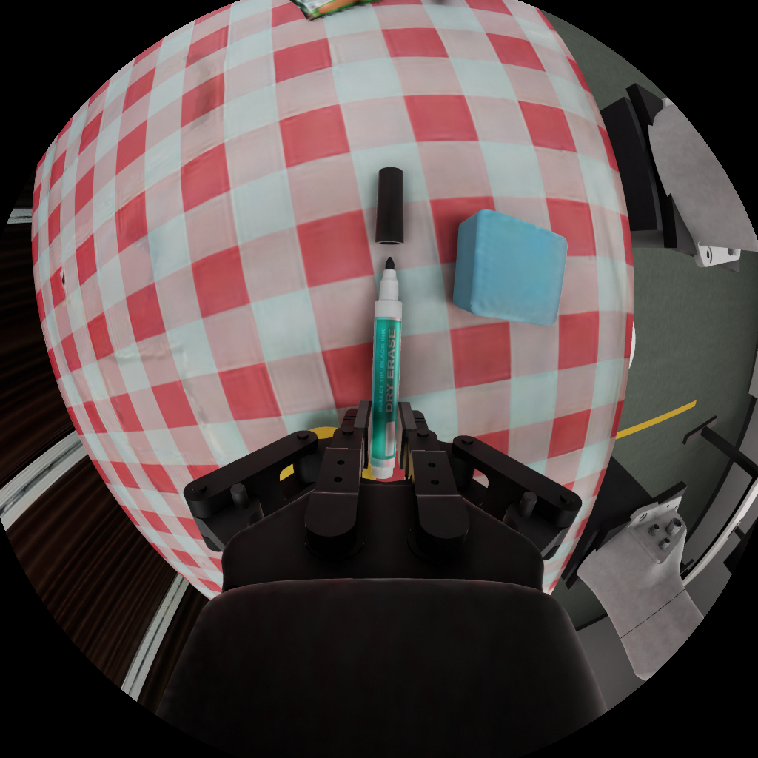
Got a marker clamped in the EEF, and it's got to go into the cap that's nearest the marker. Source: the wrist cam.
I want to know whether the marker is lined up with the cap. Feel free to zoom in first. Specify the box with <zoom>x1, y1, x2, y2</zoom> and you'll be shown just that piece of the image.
<zoom>350, 210, 450, 310</zoom>
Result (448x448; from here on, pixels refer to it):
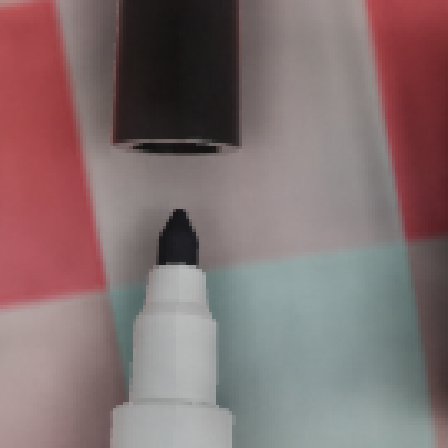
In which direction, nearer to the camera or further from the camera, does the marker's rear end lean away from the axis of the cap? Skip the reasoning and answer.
Nearer
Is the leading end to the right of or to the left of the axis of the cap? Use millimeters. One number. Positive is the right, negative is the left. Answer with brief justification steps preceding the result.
Leading end at (179, 210), cap at (176, 147)
Gap along the axis ≈ 7.8 mm
Pushed straight in, it lands at (180, 150)
Its miss has a component of 4.5 px to the right
Scale that way ≈ 8.03 px/mm
Offset = 4.5 / 8.03 = 0.6 mm
=> 0.6
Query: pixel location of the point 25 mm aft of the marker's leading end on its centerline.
(173, 400)
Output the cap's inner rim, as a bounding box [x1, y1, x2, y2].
[132, 141, 220, 153]
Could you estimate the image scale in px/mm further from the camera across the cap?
1.0
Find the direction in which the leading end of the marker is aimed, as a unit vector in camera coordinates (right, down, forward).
[0.04, -0.99, -0.11]
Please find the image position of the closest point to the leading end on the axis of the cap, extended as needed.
(174, 208)
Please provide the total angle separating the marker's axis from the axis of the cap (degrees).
14 deg
